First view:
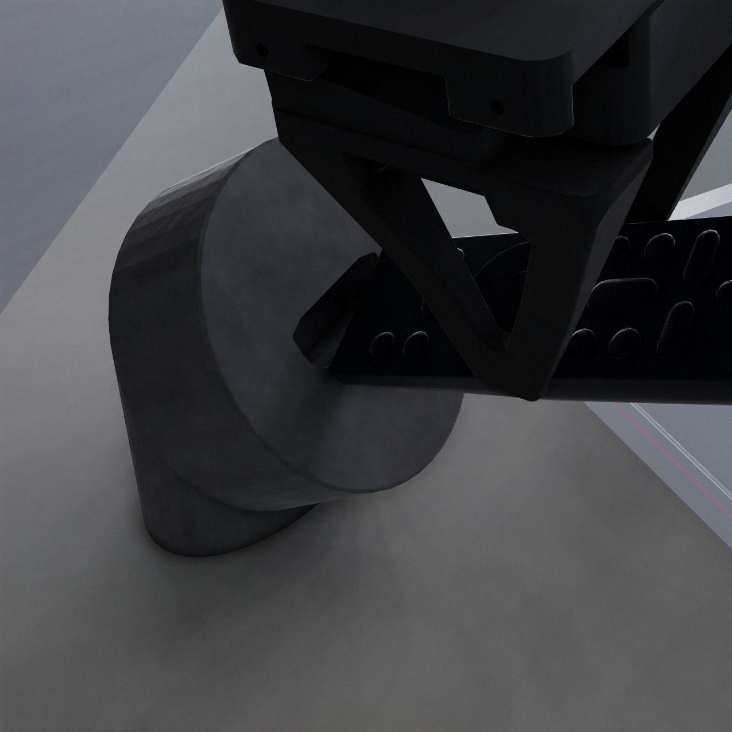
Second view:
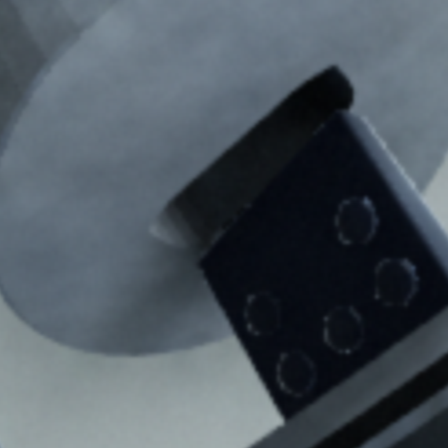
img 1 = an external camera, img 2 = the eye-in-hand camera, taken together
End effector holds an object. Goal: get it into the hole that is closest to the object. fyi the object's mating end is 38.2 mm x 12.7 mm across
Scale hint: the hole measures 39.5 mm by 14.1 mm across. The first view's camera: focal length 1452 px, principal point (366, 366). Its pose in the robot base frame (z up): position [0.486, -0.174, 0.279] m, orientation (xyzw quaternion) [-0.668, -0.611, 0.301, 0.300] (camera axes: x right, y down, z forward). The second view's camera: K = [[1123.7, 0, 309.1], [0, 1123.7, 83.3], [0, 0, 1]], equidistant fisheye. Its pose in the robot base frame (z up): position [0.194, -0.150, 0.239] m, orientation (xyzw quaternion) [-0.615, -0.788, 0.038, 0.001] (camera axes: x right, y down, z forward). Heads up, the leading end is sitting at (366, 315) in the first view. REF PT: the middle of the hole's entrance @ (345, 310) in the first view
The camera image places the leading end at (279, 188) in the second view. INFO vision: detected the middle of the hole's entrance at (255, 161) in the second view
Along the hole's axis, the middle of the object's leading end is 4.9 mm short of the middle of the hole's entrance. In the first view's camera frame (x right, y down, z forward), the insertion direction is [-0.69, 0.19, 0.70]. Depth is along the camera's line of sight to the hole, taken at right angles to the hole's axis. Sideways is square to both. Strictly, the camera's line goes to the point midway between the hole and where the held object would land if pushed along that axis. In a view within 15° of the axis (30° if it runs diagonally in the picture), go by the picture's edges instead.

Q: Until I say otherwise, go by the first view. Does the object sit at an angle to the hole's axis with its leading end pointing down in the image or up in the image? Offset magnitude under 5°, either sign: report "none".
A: up
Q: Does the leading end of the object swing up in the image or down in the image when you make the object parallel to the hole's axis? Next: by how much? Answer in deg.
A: down, 11°
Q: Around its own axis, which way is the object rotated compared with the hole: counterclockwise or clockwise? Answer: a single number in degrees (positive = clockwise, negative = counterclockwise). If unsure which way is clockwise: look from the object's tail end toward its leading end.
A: -23
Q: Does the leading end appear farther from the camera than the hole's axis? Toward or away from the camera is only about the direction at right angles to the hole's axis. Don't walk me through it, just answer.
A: yes
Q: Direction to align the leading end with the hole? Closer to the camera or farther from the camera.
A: closer
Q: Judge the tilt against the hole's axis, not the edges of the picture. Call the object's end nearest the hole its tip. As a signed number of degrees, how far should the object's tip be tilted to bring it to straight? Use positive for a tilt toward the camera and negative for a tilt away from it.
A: +3°
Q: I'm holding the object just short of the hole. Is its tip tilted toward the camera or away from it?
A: Away from the camera.
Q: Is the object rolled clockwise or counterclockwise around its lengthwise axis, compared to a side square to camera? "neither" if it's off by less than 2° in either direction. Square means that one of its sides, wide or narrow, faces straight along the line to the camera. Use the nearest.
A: clockwise
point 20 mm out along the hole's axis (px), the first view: (402, 291)
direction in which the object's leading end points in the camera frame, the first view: [-0.70, -0.01, 0.71]
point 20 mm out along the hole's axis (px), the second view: (320, 245)
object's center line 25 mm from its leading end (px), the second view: (358, 316)
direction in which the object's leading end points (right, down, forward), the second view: [-0.48, -0.73, 0.49]
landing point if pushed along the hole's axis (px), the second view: (264, 169)
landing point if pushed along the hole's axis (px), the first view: (352, 320)
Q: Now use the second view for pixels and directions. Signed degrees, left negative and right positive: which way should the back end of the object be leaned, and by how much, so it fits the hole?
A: +6°
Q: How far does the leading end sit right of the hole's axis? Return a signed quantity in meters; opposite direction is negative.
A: 0.0003
